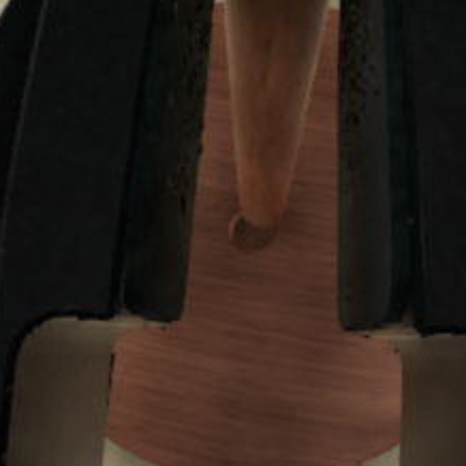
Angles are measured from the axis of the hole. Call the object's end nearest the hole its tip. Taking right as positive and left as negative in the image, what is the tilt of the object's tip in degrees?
-5°
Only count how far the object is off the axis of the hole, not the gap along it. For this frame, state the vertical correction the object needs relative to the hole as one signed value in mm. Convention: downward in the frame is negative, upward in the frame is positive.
-5.8 mm
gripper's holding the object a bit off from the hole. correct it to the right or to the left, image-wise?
to the left
